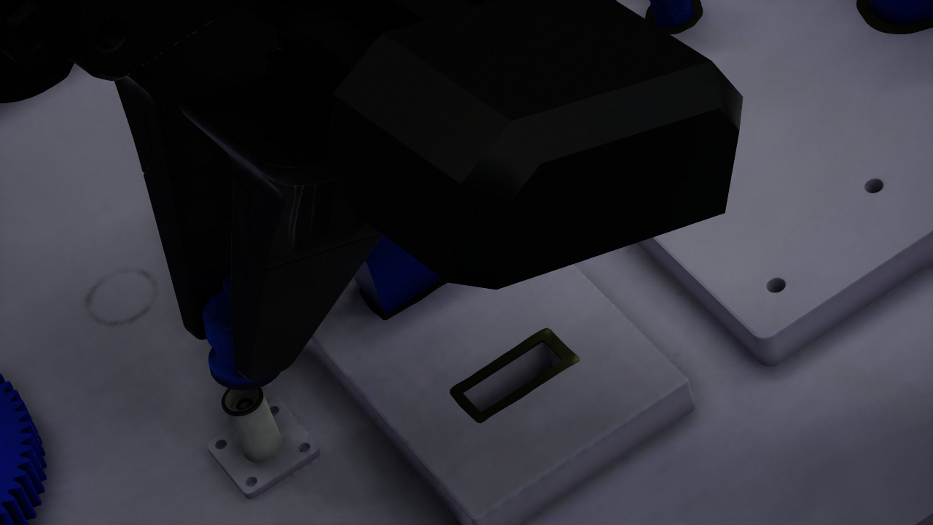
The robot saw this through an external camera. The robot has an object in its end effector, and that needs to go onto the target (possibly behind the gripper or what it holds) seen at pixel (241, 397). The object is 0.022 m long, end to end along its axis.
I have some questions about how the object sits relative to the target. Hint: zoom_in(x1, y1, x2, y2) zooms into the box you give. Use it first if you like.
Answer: zoom_in(180, 320, 320, 460)
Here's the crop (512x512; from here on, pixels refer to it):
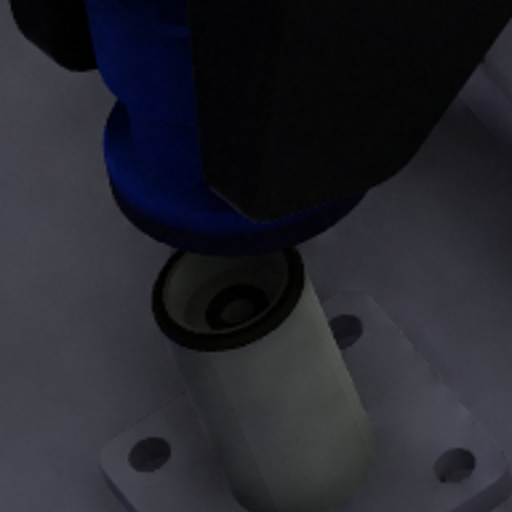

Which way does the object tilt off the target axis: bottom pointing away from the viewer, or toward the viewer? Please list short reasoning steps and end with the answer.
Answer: If it were straight, the object would be seen about 44° from end-on
It's seen about 48° from end-on
Its top leans 48 - 44 = 4° away from the viewer, so its bottom points toward the viewer
So: Toward

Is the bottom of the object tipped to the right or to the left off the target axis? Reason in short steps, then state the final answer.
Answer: Bottom at [246, 169]
10 mm back along its center line: [221, 28]
If it were straight, that would be at [195, 47]
The difference has a component of 31.2 px to the right
At about 19.21 px/mm, that's 31.2 / 19.21 = 1.6 mm
Its top leans asin(1.6 / 10) = 9° that way, so its bottom points to the left
So: Left

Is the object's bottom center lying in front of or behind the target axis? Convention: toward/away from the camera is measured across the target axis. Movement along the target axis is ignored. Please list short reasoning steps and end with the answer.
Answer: Bottom at [246, 169], target at [225, 282]
Gap along the axis ≈ 5.4 mm
Pushed straight on, it lands at [273, 234]
Its miss has a component of 25.7 px away from the viewer
Scale that way ≈ 13.72 px/mm
Offset = 25.7 / 13.72 = 1.9 mm
So: Behind
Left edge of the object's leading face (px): [113, 208]
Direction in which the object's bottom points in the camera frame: [0.09, 0.76, 0.65]
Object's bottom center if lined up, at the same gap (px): [198, 218]
